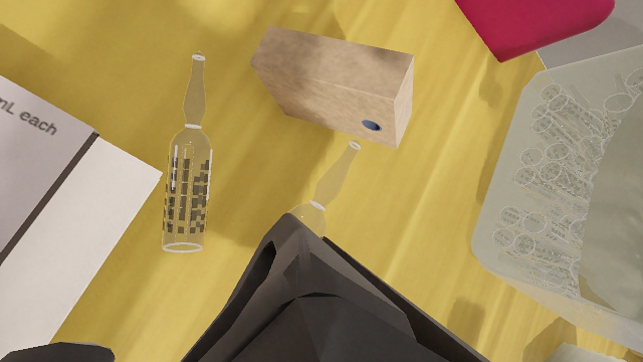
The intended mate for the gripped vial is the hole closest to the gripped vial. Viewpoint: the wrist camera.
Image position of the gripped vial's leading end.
(358, 139)
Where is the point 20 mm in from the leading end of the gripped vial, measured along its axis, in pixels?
(333, 180)
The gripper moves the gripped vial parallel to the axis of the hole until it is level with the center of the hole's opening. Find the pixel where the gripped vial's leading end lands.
(365, 122)
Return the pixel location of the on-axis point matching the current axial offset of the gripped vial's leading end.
(364, 142)
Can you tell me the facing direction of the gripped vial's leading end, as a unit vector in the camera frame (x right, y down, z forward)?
[0.52, -0.83, 0.22]
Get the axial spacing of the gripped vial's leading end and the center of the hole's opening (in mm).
8.2 mm
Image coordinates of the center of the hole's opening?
(371, 125)
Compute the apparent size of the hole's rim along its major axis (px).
17 px
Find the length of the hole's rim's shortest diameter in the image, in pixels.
7 px
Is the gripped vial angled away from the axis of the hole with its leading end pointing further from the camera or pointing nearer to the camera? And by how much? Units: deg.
further, 2 degrees
